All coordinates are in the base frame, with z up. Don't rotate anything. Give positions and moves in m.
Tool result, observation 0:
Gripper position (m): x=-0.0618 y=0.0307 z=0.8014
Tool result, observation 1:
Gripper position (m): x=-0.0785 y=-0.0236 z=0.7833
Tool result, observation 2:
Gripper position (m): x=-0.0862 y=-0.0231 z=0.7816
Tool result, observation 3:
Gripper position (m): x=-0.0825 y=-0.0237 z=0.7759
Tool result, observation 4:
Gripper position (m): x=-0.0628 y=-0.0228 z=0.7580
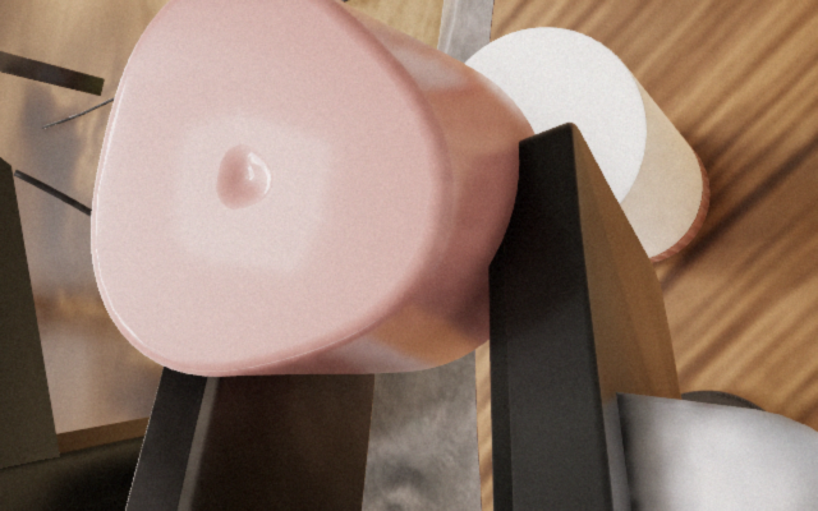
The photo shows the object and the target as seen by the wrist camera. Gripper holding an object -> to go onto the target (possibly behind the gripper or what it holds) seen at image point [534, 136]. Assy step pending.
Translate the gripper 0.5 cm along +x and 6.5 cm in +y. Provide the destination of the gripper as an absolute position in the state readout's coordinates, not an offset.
x=-0.0578 y=0.0422 z=0.7580
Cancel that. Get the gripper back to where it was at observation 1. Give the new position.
x=-0.0785 y=-0.0236 z=0.7833
